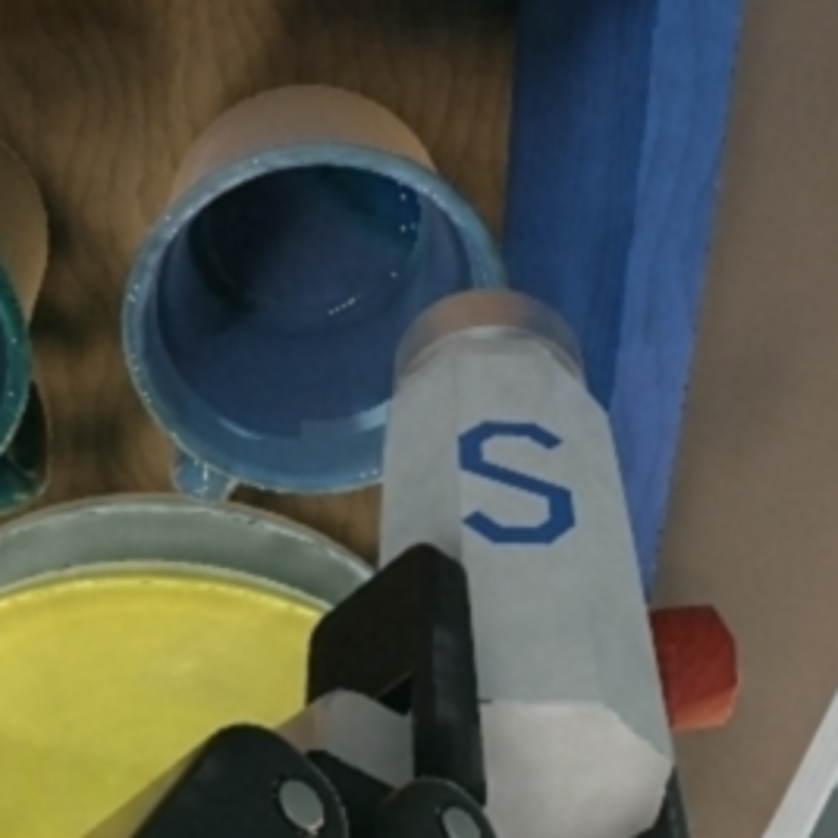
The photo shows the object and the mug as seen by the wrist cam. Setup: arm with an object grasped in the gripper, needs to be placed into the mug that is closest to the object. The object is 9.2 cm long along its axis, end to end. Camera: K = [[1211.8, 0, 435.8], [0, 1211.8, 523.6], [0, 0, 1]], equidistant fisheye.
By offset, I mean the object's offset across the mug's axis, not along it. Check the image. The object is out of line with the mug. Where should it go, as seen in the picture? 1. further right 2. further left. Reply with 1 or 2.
2
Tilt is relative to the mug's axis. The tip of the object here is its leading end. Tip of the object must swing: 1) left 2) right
1
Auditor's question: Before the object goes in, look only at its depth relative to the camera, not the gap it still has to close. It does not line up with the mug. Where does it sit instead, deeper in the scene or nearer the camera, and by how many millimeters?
Nearer the camera, 2.0 mm
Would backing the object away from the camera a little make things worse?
No
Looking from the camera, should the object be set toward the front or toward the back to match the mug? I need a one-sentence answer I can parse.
It should be set toward the back.
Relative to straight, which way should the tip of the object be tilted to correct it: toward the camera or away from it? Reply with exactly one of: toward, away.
away
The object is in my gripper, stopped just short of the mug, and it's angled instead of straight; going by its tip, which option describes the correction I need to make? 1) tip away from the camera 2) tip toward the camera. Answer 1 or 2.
1
